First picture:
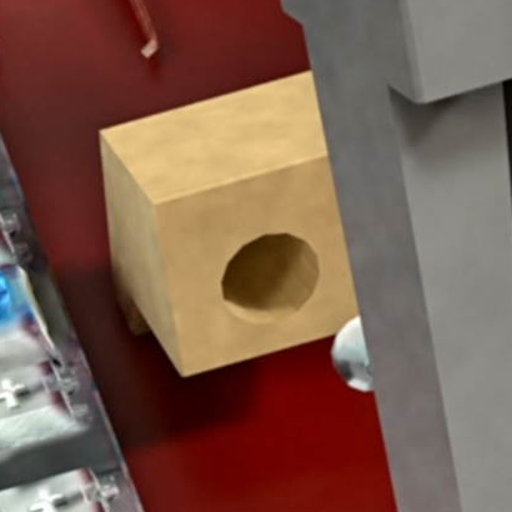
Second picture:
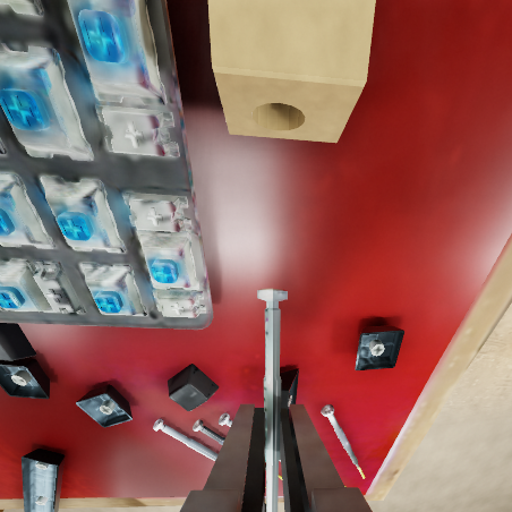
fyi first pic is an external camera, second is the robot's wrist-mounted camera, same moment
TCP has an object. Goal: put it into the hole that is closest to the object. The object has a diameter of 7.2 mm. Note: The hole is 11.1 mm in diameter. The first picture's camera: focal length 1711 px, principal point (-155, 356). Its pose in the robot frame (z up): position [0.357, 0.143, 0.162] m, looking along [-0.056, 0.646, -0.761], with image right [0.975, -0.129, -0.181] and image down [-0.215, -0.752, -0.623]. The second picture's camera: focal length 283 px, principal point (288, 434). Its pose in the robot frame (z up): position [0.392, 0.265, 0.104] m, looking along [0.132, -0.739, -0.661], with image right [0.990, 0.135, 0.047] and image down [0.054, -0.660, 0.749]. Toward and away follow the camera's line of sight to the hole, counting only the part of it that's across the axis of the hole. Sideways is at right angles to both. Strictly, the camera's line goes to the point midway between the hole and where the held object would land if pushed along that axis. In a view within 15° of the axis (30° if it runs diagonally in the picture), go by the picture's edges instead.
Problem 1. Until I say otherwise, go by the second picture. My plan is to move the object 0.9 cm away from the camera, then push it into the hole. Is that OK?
Not yet. Tilt the object's back end 3° away from the camera, pivoting on its leading end. Then make that move, and slide it straight in.
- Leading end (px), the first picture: (367, 346)
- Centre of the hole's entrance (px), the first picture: (270, 278)
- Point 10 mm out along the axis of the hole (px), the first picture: (303, 319)
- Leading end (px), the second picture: (272, 288)
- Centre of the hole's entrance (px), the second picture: (278, 117)
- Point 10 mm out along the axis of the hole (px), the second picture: (277, 180)
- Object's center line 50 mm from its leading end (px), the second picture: (269, 471)
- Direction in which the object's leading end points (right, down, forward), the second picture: [0.04, -0.90, -0.42]
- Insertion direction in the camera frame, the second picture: [0.04, -0.88, -0.46]
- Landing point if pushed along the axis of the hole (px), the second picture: (274, 92)
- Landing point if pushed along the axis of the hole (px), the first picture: (251, 210)
